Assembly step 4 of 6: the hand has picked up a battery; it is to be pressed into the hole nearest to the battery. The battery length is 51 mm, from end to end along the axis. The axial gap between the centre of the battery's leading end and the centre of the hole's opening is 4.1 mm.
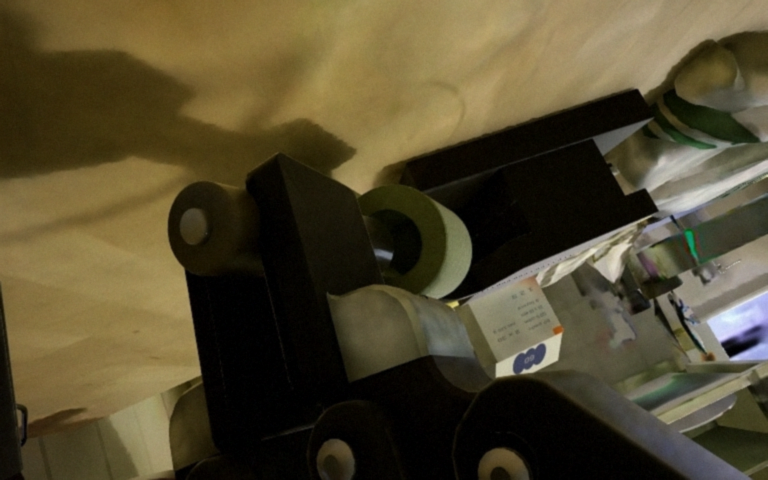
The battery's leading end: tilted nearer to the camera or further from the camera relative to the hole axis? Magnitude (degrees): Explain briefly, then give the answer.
If it were straight, the battery would be seen about 23° from end-on
It's seen about 27° from end-on
Its back end leans 27 - 23 = 4° further from the camera, so its leading end points nearer to the camera
Answer: Nearer, 4°
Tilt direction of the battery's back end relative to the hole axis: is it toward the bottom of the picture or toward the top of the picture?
Down
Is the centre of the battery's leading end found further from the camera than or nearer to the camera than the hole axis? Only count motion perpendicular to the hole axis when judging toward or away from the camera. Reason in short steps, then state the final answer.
Leading end at (368, 247), hole at (389, 242)
Gap along the axis ≈ 4.1 mm
Pushed straight in, it lands at (375, 248)
Its miss has a component of 12.3 px further from the camera
Scale that way ≈ 3.94 px/mm
Offset = 12.3 / 3.94 = 3.1 mm
Answer: Further
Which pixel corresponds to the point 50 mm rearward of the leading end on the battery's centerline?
(204, 233)
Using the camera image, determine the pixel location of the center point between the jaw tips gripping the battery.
(270, 207)
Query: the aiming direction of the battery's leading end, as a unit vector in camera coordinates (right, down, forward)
[0.43, 0.05, 0.90]
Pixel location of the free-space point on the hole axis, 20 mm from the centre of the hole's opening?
(353, 233)
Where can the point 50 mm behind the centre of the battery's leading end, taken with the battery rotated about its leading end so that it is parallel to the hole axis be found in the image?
(228, 217)
